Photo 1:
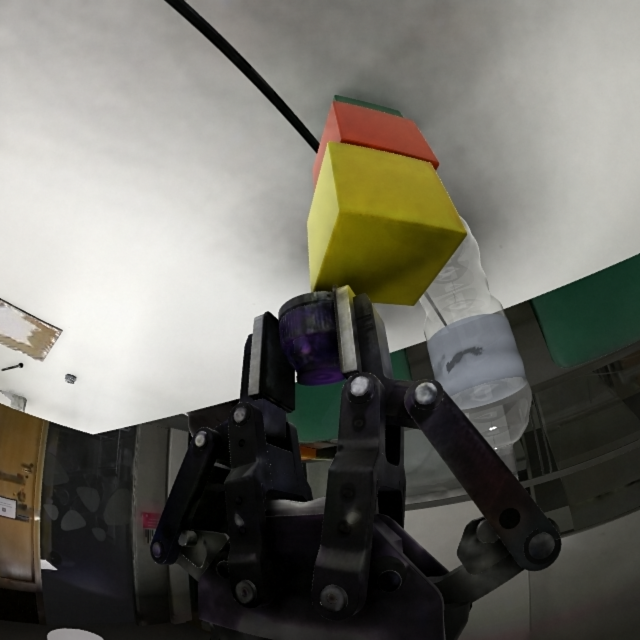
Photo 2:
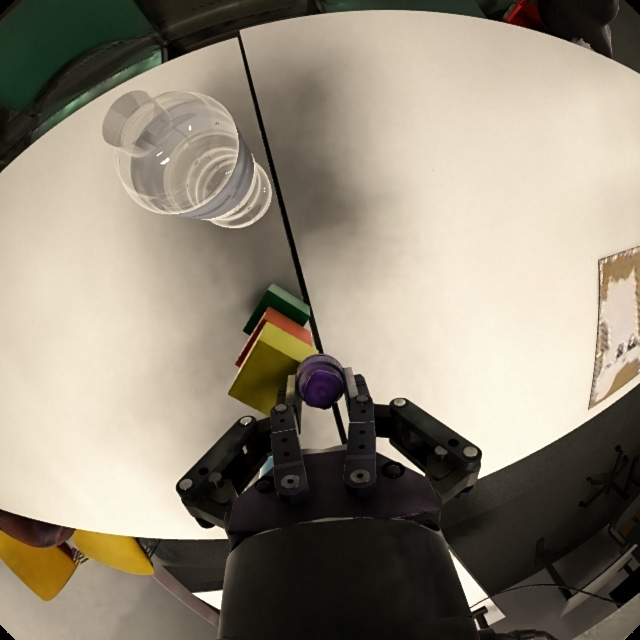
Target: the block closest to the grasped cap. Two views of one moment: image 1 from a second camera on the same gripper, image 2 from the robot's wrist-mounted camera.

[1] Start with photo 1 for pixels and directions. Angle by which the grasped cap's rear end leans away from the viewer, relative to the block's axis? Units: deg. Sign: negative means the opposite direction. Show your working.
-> Leading end at (315, 311)
20 mm back along its center line: (321, 355)
If it were straight, that would be at (318, 354)
The difference has a component of 1.6 px away from the viewer
At about 1.11 px/mm, that's 1.6 / 1.11 = 1.4 mm
Its rear end leans asin(1.4 / 20) = 4° that way, so its leading end points toward the viewer
=> 4

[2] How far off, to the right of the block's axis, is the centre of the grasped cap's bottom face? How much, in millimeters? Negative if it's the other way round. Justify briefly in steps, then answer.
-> Leading end at (315, 311), block at (385, 268)
Gap along the axis ≈ 5.5 mm
Pushed straight on, it lands at (315, 300)
Its miss has a component of 74.4 px to the left
Scale that way ≈ 2.46 px/mm
Offset = 74.4 / 2.46 = 30.2 mm
=> -30.2

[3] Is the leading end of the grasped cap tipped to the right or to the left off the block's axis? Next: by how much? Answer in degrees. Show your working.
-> Leading end at (315, 311)
20 mm back along its center line: (321, 355)
If it were straight, that would be at (318, 354)
The difference has a component of 2.0 px to the right
At about 2.53 px/mm, that's 2.0 / 2.53 = 0.8 mm
Its rear end leans asin(0.8 / 20) = 2° that way, so its leading end points to the left
=> Left, 2°

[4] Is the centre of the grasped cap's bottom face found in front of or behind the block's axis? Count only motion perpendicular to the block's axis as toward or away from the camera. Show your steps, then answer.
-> Photo 1: leading end at (315, 311), block at (385, 268)
Photo 2: leading end at (320, 376), block at (273, 385)
Let g be the gap along the axis, d the offset away from photo 1's camera, and s the offset to the right in photo 1
s ≈ -30.3 mm
In photo 1 it looks 11.0 mm out along the axis: 0.79 g + 0.61 d + 0.09 s = 11.0
In photo 2 it looks -12.6 mm out along the axis: 0.45 g - 0.89 d + 0.04 s = -12.6
Solving: g = 5.4 mm, d = 15.5 mm
=> Behind
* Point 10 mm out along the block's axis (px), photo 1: (390, 288)
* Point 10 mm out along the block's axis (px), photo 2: (271, 392)
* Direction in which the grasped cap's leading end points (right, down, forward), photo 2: [-0.02, -0.16, 0.99]
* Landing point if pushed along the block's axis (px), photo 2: (319, 372)
